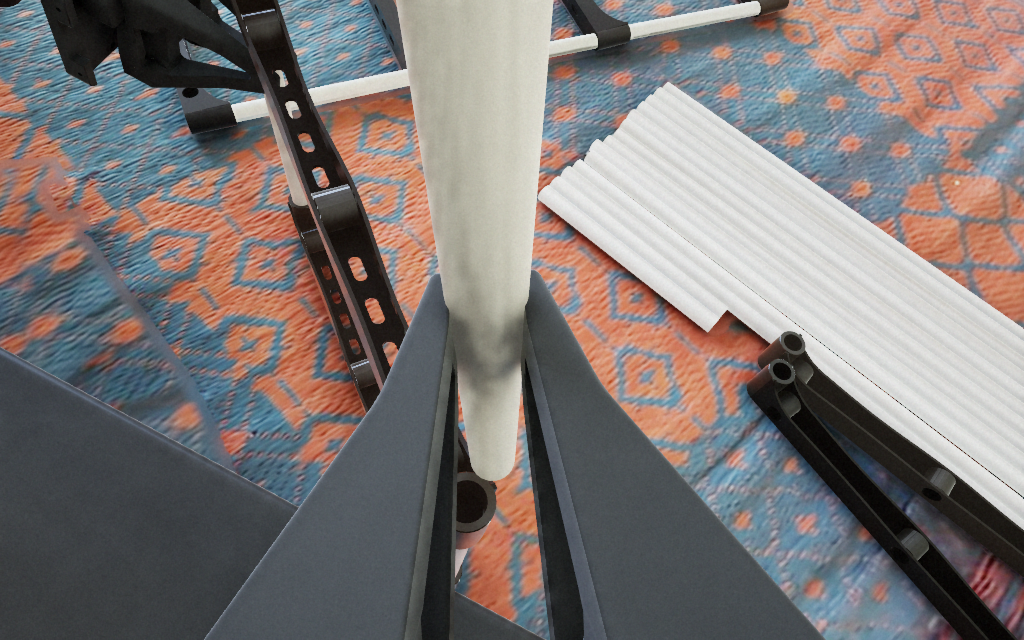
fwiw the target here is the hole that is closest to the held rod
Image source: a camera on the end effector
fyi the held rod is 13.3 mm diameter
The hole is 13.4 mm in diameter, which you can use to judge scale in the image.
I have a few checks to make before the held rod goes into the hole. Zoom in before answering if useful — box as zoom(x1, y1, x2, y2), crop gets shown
zoom(390, 350, 580, 540)
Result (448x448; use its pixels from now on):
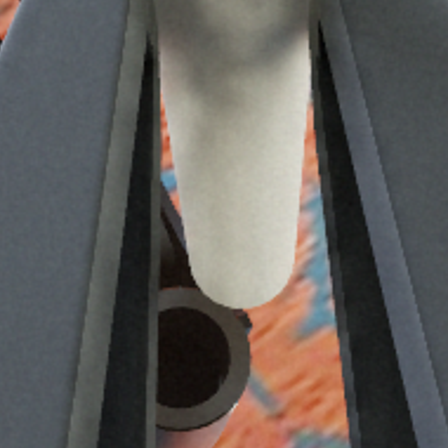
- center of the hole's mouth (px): [180, 357]
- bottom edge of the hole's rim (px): [178, 409]
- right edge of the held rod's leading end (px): [294, 256]
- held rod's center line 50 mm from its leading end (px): [237, 126]
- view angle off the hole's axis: 13°
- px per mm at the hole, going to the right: 7.4
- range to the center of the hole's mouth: 21.5 cm
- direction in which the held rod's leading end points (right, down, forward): [-0.02, 0.45, 0.89]
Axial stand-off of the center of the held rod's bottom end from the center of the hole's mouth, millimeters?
Unclear from nearly end-on: about 8 to 31 mm. A look from the side would help.
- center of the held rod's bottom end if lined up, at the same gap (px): [190, 321]
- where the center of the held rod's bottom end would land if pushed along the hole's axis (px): [228, 296]
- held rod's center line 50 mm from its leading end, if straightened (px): [290, 112]
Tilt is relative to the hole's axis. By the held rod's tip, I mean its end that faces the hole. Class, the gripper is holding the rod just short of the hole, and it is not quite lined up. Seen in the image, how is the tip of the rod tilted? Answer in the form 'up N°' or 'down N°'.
up 2°
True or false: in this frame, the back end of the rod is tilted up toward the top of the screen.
False
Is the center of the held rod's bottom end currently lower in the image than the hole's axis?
no
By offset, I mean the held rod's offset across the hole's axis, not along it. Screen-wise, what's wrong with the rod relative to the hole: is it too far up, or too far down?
It's too far up on the screen.
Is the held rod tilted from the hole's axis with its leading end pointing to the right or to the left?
right
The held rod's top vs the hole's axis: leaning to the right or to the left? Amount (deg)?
left, 6°
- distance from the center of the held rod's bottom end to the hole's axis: 11 mm
